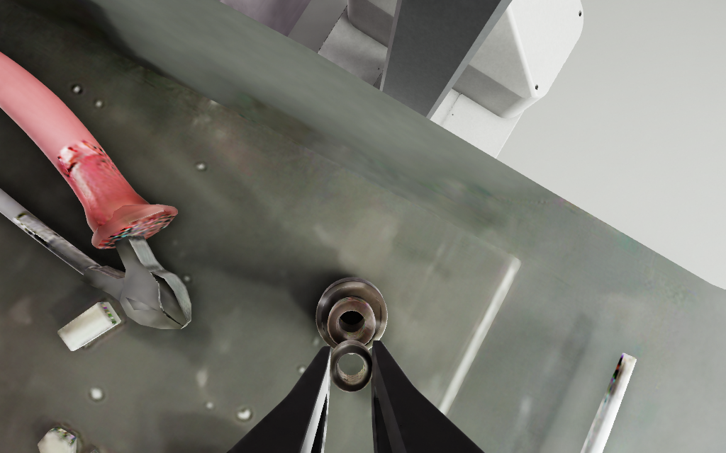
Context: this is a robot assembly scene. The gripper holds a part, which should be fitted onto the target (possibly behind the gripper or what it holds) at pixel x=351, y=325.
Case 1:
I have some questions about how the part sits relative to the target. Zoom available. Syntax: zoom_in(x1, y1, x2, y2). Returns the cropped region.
zoom_in(270, 270, 450, 450)
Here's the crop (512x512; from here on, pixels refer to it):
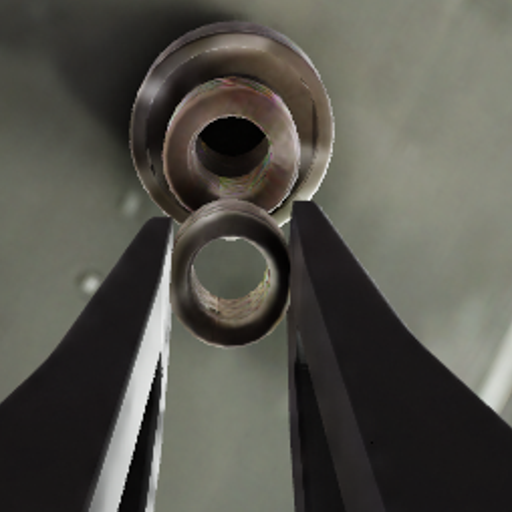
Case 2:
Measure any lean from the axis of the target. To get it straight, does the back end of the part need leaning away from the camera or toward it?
Away from the camera
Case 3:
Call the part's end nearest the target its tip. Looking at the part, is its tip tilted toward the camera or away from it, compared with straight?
away
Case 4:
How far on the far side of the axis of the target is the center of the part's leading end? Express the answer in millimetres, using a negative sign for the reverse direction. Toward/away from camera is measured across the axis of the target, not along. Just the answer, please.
+12.9
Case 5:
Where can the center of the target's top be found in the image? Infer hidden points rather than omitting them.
(231, 157)
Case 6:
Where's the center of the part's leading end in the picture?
(230, 260)
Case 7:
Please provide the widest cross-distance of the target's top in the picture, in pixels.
140 px
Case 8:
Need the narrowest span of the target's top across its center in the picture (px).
137 px
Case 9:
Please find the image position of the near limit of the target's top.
(231, 87)
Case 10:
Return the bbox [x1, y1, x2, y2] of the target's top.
[162, 88, 300, 226]
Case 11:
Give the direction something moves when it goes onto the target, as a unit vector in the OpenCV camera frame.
[-0.04, 0.02, 1.00]
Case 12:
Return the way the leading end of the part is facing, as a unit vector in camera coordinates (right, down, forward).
[-0.04, 0.16, 0.99]
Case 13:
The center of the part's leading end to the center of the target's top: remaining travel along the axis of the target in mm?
2.5 mm
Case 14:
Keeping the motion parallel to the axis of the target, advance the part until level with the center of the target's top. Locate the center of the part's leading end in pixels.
(230, 252)
